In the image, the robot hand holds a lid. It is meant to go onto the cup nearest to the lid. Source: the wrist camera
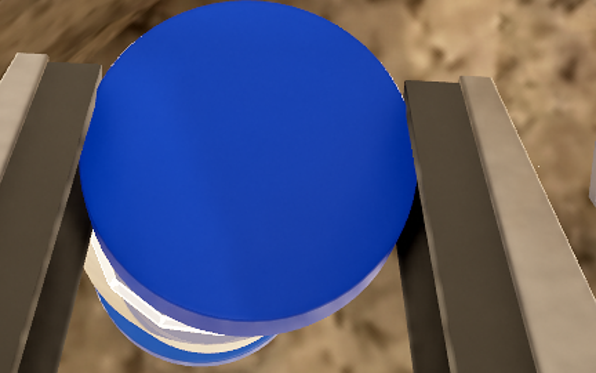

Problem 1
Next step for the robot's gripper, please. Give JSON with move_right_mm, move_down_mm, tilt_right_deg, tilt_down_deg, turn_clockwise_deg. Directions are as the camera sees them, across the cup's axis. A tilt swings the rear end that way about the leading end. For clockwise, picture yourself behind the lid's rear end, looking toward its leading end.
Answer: {"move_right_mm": -5.4, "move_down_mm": -0.1, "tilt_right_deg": 0, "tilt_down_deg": 6, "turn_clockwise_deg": 0}
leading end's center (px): [246, 175]
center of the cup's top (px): [208, 208]
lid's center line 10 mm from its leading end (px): [248, 153]
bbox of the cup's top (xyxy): [86, 93, 327, 330]
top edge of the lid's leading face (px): [245, 27]
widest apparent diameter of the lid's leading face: 323 px
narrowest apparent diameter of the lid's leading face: 307 px
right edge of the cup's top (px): [330, 208]
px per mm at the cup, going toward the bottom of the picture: 6.1
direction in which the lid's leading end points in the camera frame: [-0.01, 0.32, 0.95]
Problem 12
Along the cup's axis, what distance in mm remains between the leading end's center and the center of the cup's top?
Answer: Unclear when looking along the axis: about 24 to 45 mm. A side view would settle it.
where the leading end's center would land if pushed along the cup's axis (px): [241, 209]
